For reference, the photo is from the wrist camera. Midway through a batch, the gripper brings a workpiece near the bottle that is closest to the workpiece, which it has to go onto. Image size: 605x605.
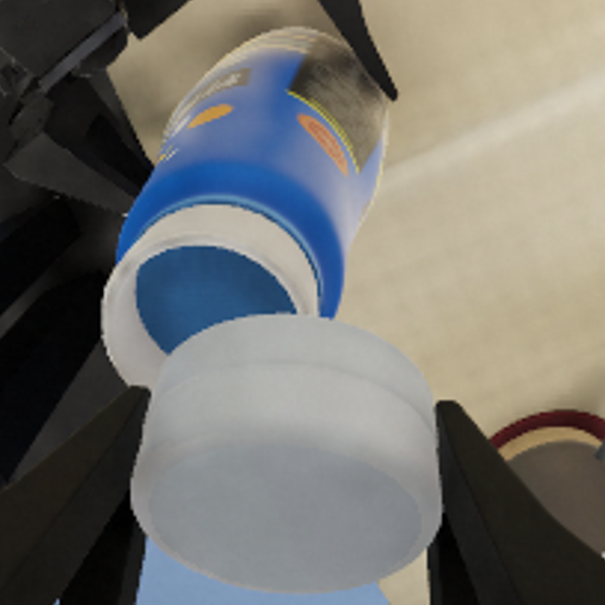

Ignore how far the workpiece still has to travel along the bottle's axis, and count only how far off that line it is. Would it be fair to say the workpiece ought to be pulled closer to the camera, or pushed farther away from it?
pulled
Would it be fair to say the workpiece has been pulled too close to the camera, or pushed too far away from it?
pushed
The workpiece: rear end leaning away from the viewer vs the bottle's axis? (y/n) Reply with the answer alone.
yes
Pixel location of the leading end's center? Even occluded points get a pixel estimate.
(293, 414)
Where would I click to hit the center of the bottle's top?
(205, 335)
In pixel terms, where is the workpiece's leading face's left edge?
(154, 387)
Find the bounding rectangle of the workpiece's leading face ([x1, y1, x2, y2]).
[154, 310, 434, 495]
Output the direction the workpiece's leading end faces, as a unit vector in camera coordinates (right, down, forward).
[0.02, -0.44, 0.90]
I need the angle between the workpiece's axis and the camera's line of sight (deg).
49 deg
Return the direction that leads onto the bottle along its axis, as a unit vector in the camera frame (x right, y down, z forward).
[0.01, -0.15, 0.99]
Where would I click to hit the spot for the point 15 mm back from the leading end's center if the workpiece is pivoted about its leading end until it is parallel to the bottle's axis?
(287, 472)
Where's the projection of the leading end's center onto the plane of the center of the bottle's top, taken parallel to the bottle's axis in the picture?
(296, 377)
